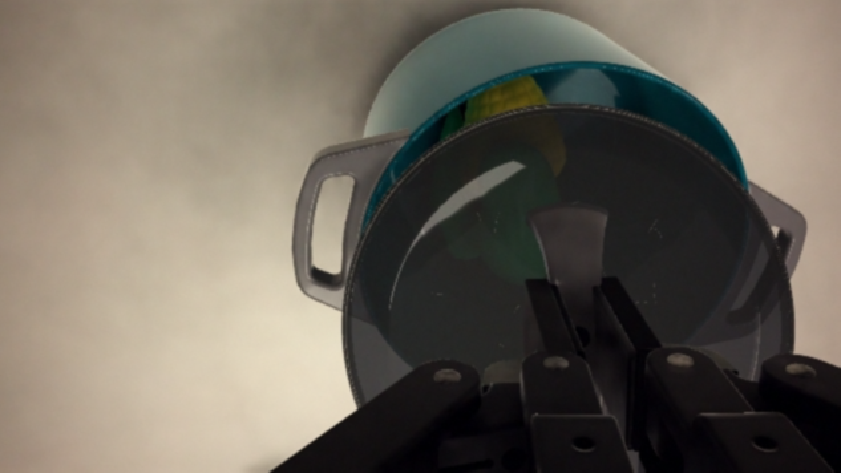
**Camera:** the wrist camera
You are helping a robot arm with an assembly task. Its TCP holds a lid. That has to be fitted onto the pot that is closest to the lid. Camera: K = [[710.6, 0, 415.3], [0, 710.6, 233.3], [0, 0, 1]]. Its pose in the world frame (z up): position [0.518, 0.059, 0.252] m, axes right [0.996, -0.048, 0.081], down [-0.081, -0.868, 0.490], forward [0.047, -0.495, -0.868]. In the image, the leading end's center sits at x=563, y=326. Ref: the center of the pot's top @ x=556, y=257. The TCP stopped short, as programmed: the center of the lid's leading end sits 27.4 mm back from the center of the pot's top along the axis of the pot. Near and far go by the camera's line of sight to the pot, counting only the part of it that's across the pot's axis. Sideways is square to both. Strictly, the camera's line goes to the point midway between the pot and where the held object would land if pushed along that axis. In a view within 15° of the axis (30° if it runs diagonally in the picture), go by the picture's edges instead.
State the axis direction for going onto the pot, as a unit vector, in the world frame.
[0.00, 0.00, -1.00]
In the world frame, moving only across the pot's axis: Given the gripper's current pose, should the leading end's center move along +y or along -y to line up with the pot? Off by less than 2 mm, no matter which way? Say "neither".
+y
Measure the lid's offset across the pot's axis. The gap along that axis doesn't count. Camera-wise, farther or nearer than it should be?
Farther
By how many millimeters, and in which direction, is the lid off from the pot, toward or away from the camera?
1.1 mm away from the camera
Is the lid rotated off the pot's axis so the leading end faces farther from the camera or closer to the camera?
farther
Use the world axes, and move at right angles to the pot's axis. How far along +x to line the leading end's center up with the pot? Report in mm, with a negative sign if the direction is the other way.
5.0
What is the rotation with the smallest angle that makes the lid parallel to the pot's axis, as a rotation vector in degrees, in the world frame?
[30, 5, 0]
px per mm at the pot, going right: 3.5
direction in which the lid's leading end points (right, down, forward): [0.04, 0.00, 1.00]
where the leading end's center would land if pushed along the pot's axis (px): x=538, y=268
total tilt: 30°
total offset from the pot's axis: 6.0 mm
